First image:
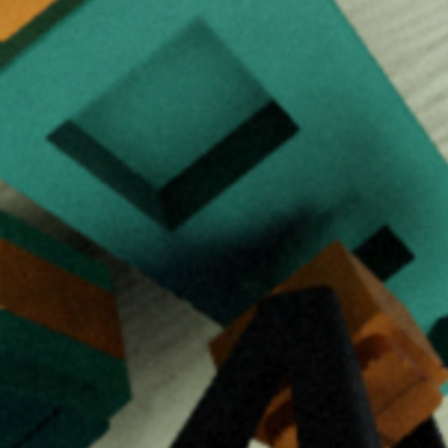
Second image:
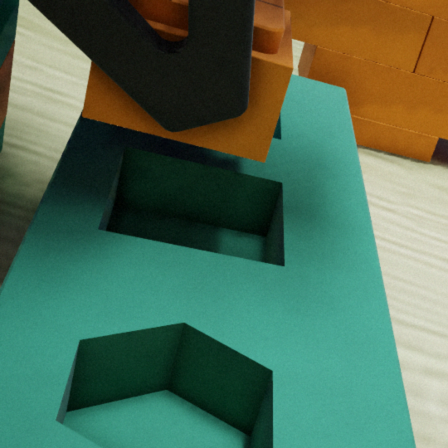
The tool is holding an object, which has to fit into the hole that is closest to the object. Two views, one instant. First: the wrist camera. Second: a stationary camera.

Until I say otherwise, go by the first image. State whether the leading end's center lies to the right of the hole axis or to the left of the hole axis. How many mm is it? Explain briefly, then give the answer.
Leading end at [313, 323], hole at [331, 268]
Gap along the axis ≈ 15.8 mm
Pushed straight in, it lands at [288, 270]
Its miss has a component of 39.1 px to the left
Scale that way ≈ 4.42 px/mm
Offset = 39.1 / 4.42 = 8.8 mm
So: 8.8 mm left

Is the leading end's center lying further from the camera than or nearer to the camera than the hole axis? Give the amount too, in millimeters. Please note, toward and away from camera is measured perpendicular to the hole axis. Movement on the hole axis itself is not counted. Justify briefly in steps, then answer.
The first image: leading end at [313, 323], hole at [331, 268]
The second image: leading end at [184, 104], hole at [200, 203]
Let g be the gap along the axis, d the offset away from the first image's camera, and s the offset to the right in the first image
s ≈ -8.8 mm
In the first image it looks 7.8 mm out along the axis: 0.77 g + 0.64 d + 0.02 s = 7.8
In the second image it looks 17.7 mm out along the axis: 0.87 g - 0.49 d - 0.1 s = 17.7
Solving: g = 15.7 mm, d = -6.4 mm
So: 6.4 mm nearer

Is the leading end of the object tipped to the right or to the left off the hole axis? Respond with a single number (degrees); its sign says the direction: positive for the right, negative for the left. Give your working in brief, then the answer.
Leading end at [313, 323]
10 mm back along its center line: [332, 362]
If it were straight, that would be at [331, 362]
The difference has a component of 0.9 px to the right
At about 5.24 px/mm, that's 0.9 / 5.24 = 0.2 mm
Its tail end leans asin(0.2 / 10) = 1° that way, so its leading end points to the left
So: -1
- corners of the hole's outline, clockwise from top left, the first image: [234, 281], [353, 187], [416, 257], [311, 339]
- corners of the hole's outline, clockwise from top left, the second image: [124, 146], [282, 182], [284, 266], [97, 229]
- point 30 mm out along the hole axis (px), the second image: [235, 62]
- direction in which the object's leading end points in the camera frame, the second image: [-0.35, 0.81, 0.46]
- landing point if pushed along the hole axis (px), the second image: [168, 174]
